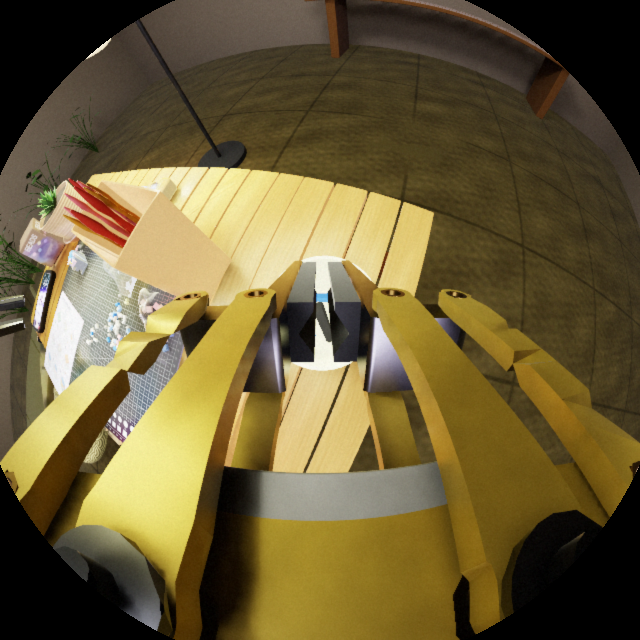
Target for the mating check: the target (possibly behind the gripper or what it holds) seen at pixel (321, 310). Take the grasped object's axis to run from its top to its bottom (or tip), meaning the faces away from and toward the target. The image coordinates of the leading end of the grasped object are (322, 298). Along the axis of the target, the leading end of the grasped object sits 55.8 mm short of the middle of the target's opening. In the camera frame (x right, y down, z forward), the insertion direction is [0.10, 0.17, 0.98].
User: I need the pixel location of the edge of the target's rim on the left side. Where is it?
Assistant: (268, 311)
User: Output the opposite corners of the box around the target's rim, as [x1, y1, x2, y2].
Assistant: [268, 259, 377, 366]
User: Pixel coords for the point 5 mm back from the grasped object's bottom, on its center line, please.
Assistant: (322, 296)
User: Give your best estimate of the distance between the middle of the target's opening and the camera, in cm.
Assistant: 19.5 cm
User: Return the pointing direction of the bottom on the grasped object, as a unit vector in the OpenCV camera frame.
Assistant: [0.01, 0.18, 0.98]
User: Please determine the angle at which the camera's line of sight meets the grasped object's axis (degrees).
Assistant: 15 degrees
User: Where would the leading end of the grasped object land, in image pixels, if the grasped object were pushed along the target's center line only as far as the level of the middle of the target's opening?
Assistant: (328, 316)
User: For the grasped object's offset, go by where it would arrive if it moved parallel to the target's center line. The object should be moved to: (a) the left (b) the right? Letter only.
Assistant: a
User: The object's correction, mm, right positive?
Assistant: -6 mm
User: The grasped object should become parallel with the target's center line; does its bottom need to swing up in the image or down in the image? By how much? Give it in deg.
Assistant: Unclear from this view: somewhere between 32 degrees up and 5 degrees down. A closer look or another angle would help.
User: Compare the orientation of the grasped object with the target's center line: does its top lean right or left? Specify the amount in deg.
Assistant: Hard to tell from this view: probably between 1 degree left and 35 degrees right. I'd look again from closer, or from another side.
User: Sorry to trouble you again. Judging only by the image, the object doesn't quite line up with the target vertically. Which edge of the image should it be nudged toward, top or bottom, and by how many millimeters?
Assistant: Top, 5 mm
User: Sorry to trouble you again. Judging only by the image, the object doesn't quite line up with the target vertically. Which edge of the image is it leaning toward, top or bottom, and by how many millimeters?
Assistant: Bottom, 5 mm
